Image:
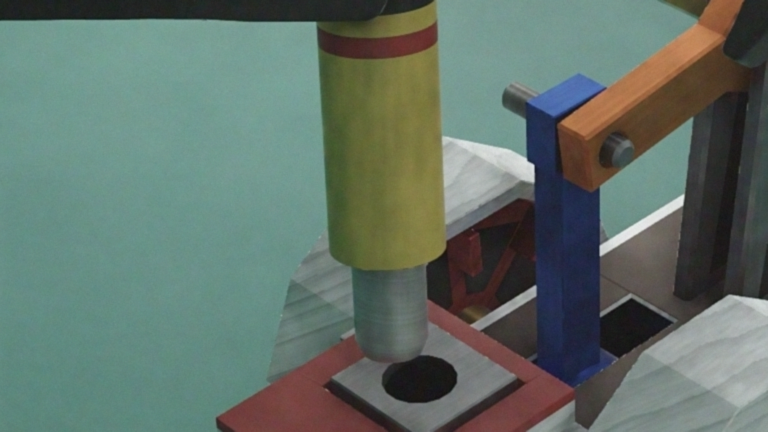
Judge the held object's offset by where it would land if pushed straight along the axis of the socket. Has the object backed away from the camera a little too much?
No
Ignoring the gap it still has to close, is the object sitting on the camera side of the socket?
Yes
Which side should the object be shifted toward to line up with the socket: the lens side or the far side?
the far side
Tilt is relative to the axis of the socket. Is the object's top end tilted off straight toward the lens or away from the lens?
Away from the lens, 13.7 degrees.
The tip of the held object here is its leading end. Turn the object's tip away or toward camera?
away
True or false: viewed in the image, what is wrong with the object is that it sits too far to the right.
False
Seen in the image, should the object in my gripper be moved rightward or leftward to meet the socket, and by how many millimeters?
Rightward, 4.9 mm
